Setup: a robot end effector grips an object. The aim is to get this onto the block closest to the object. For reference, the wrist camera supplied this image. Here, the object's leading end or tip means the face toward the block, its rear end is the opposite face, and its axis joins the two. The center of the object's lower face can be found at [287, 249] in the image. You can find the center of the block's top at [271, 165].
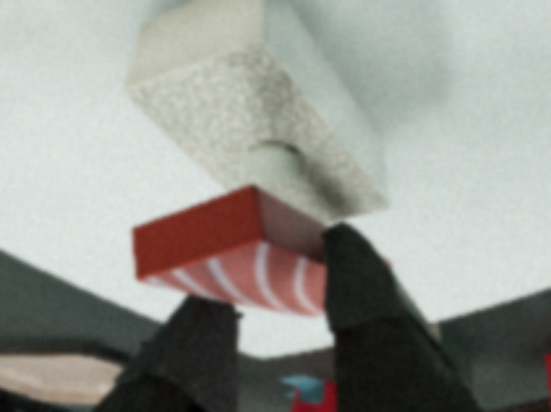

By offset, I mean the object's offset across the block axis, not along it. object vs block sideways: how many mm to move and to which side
3.8 mm, left
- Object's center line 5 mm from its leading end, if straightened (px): [287, 271]
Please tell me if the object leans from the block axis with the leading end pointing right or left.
Left
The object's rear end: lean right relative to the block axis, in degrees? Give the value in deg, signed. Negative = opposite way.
11.9
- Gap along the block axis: 21.5 mm
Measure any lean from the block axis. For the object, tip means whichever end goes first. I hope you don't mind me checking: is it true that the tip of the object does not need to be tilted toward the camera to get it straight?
Yes
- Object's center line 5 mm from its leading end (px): [292, 271]
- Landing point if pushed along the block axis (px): [288, 166]
